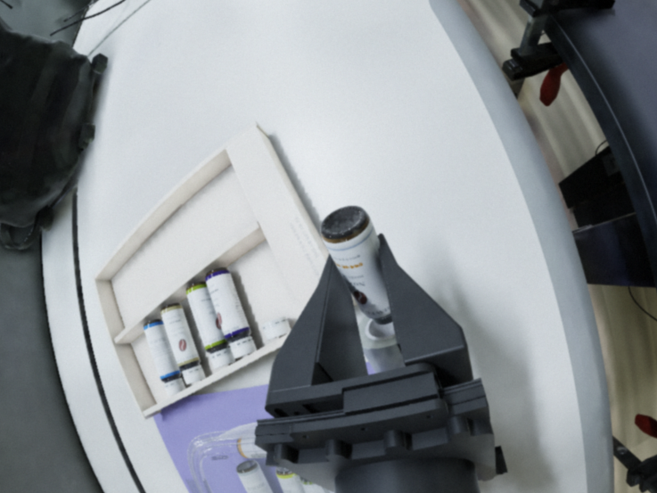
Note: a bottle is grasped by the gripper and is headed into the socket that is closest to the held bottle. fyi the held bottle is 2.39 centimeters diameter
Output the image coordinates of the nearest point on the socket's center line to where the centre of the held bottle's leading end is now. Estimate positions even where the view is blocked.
[383, 308]
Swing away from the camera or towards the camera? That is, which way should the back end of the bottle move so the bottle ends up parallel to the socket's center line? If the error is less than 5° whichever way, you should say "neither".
away
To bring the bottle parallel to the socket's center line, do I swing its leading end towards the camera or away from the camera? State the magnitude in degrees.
towards, 20°
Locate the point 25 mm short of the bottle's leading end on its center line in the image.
[372, 285]
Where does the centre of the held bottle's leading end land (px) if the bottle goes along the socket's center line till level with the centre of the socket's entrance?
[391, 324]
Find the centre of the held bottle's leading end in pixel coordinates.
[385, 312]
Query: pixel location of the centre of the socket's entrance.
[390, 321]
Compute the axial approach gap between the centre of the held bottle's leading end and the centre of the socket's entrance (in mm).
10 mm
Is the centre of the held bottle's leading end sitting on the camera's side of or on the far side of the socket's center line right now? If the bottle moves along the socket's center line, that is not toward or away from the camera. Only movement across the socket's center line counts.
camera's side
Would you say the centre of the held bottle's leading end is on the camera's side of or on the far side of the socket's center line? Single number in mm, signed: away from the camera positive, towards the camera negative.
-5
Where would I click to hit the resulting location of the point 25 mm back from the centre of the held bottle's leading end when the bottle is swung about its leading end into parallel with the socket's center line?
[367, 277]
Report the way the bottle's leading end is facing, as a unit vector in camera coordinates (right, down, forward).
[0.27, 0.69, 0.67]
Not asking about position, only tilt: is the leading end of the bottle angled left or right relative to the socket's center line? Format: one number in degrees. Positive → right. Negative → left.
-1
